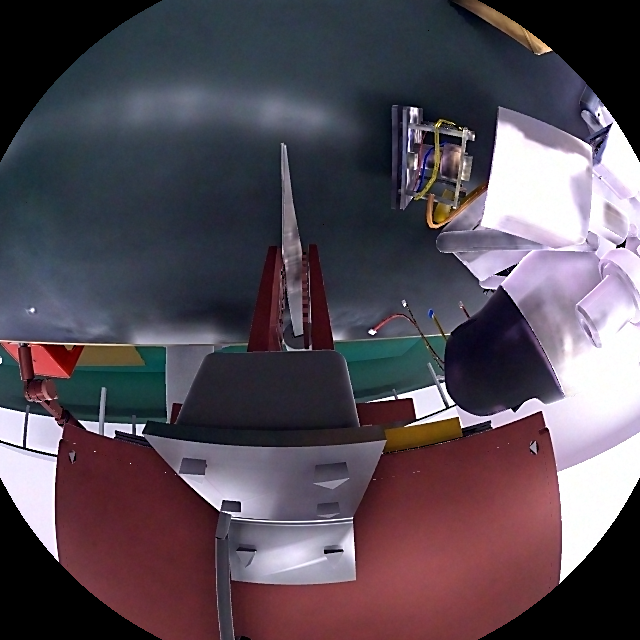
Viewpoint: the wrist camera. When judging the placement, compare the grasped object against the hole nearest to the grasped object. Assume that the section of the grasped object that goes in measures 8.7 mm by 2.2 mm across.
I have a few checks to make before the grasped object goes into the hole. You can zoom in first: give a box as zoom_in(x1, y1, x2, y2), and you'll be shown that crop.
zoom_in(250, 270, 350, 370)
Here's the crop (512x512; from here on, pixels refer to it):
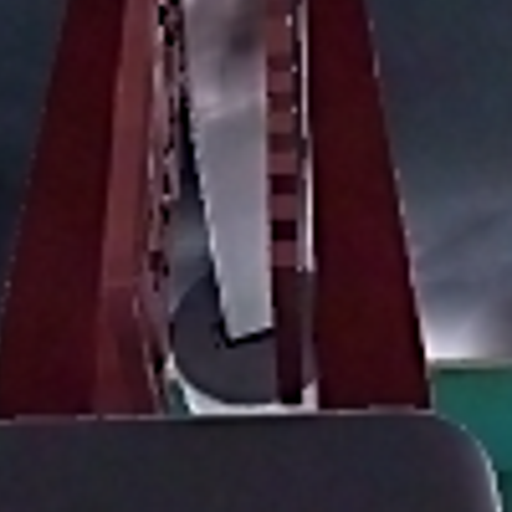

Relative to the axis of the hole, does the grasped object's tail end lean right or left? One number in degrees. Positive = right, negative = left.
4

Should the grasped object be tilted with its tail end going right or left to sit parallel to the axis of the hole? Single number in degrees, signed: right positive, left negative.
-4

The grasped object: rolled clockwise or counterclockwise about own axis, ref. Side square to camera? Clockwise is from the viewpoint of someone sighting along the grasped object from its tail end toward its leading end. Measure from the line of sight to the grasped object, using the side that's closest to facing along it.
counterclockwise

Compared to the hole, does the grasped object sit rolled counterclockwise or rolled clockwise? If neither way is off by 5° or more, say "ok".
counterclockwise

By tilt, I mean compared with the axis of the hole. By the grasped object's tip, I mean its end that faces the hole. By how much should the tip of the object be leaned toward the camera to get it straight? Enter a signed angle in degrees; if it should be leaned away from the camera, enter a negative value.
3°

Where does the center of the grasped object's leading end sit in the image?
(257, 323)

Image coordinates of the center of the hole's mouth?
(254, 329)

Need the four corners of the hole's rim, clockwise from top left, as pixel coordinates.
(215, 324), (289, 309), (294, 333), (219, 348)

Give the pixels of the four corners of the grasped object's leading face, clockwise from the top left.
(225, 327), (284, 307), (289, 319), (230, 340)

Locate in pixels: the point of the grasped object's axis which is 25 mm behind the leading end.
(248, 225)

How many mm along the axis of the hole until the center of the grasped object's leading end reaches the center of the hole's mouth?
1.5 mm

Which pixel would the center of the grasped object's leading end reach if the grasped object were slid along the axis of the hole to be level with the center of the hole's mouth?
(259, 329)
